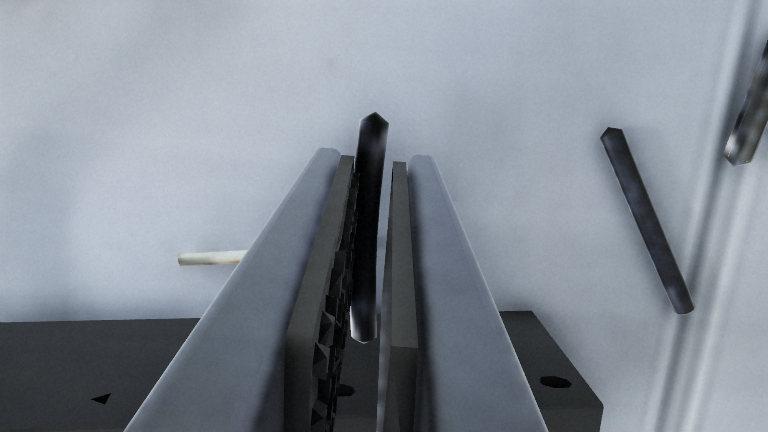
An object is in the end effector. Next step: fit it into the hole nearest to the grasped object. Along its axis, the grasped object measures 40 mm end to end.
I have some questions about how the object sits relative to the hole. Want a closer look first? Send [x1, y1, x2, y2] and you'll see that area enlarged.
[230, 172, 490, 432]
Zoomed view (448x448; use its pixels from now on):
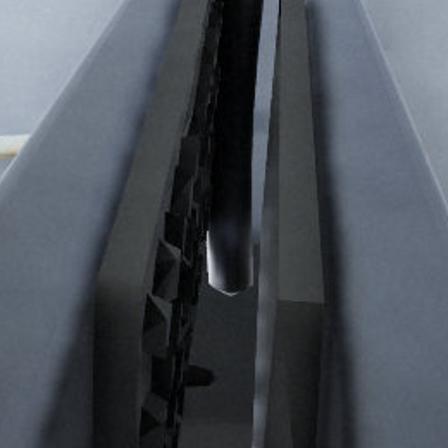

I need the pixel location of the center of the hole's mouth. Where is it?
[187, 375]

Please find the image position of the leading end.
[229, 296]

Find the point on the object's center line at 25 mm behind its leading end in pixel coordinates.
[240, 59]

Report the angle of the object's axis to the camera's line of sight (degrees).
58°

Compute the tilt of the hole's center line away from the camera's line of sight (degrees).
55°

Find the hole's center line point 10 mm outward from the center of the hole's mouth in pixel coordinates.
[188, 289]

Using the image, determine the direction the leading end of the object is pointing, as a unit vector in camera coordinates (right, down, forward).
[-0.05, 0.94, 0.34]

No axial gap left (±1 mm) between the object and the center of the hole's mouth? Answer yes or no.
No

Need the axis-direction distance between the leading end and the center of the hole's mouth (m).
0.0092 m

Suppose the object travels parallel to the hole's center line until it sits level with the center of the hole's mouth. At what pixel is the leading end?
[227, 375]

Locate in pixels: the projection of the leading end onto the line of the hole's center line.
[188, 296]

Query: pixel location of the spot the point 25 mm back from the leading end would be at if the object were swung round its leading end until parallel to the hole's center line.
[235, 56]

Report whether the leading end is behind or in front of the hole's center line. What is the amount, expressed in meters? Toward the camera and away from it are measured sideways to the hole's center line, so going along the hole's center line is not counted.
Behind, 0.0001 m

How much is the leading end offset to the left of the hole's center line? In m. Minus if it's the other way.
-0.0041

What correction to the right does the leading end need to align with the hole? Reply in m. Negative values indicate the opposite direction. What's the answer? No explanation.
-0.0041

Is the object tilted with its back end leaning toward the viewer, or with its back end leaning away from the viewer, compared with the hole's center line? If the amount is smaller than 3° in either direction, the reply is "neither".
neither

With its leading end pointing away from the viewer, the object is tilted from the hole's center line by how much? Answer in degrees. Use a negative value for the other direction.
2
